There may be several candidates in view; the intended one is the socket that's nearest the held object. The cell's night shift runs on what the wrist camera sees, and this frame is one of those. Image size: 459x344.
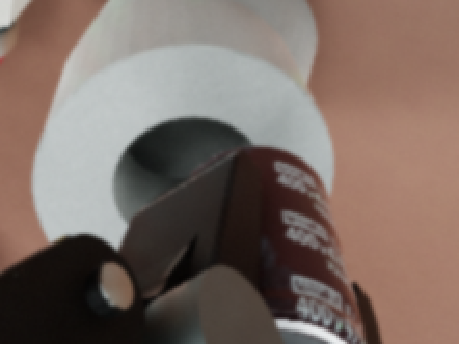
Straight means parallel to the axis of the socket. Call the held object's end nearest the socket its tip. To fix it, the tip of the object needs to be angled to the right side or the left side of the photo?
It needs to be angled to the left side.

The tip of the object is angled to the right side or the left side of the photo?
It is angled to the right side.

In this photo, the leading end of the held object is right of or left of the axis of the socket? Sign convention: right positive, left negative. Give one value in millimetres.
12.3

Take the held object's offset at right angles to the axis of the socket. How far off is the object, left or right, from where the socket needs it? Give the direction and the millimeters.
12.3 mm right

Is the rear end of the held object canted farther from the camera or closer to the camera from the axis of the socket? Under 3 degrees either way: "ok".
ok

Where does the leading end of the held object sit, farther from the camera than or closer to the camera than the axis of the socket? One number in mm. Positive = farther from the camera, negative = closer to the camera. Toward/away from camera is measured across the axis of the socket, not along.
-1.5

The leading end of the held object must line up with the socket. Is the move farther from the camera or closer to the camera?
Farther

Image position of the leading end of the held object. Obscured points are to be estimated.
[252, 210]

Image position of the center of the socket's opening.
[190, 184]

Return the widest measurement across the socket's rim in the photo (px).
153

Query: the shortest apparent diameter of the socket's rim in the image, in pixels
129

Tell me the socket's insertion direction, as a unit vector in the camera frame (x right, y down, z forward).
[-0.20, -0.34, 0.92]

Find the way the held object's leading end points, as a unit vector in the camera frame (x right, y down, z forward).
[-0.12, -0.35, 0.93]

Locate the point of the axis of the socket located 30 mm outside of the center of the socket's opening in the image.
[197, 270]

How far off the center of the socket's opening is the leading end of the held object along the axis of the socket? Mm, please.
16.9 mm

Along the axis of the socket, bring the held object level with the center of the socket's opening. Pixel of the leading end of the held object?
[243, 168]

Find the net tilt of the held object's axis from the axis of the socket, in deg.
5
